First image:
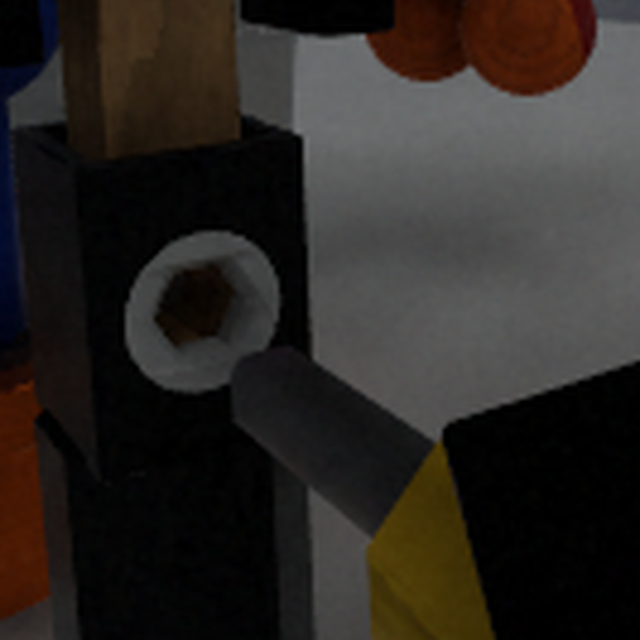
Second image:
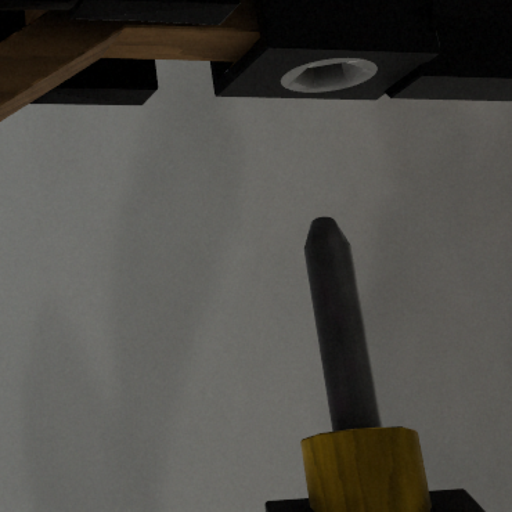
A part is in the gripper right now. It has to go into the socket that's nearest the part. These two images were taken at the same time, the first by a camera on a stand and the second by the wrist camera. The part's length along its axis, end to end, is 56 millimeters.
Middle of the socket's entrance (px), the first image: [205, 312]
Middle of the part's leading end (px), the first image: [249, 372]
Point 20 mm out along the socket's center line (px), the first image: [314, 393]
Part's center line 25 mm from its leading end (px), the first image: [453, 526]
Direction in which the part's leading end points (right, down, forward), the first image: [-0.53, -0.15, 0.84]
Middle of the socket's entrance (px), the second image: [328, 75]
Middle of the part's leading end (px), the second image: [322, 218]
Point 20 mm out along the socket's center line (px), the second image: [354, 212]
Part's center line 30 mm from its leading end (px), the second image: [361, 449]
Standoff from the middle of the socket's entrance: 20 mm
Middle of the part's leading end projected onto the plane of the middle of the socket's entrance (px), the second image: [299, 86]
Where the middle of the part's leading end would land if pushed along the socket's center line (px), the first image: [149, 294]
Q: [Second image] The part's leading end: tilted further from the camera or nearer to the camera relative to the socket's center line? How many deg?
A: 0°
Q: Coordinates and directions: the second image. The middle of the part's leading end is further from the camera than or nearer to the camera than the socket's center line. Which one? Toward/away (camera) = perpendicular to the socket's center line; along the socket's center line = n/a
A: Further
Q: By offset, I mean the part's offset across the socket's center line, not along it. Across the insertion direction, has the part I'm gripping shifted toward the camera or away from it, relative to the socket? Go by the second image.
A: It has shifted away from the camera.
